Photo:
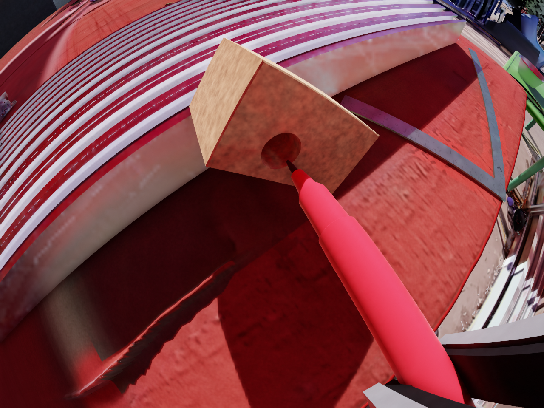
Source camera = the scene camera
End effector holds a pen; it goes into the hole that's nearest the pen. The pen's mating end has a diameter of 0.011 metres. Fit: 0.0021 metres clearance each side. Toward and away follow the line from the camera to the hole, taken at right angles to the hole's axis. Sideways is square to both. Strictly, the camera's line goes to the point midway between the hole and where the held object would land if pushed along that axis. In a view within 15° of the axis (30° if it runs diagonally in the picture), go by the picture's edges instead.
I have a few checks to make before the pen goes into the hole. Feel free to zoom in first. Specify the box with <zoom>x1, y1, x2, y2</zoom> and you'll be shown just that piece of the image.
<zoom>230, 80, 390, 240</zoom>
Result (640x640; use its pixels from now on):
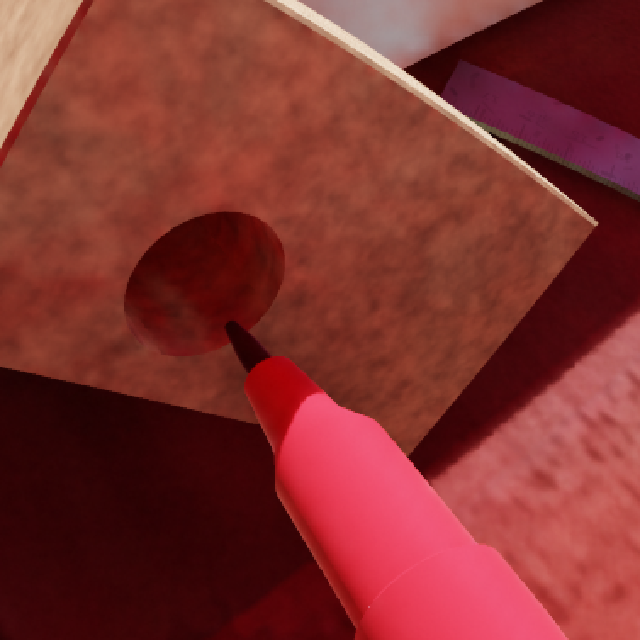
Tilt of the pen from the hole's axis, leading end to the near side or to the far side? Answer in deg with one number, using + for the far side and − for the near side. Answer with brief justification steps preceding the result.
If it were straight, the pen would be seen about 46° from end-on
It's seen about 43° from end-on
Its tail end leans 46 - 43 = 3° to the near side, so its leading end points to the far side
Answer: 3
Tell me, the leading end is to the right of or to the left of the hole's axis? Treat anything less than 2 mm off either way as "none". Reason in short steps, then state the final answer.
Leading end at (228, 322), hole at (206, 287)
Gap along the axis ≈ 5.1 mm
Pushed straight in, it lands at (203, 288)
Its miss has a component of 3.1 px left
Scale that way ≈ 11.5 px/mm
Offset = 3.1 / 11.5 = 0.3 mm
Answer: none
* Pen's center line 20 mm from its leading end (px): (344, 482)
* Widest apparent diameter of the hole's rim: 175 px
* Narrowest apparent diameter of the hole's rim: 127 px
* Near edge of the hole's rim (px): (166, 232)
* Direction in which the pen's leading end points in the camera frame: [-0.36, -0.67, 0.65]
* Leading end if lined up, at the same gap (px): (231, 321)
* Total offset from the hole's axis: 0.3 mm
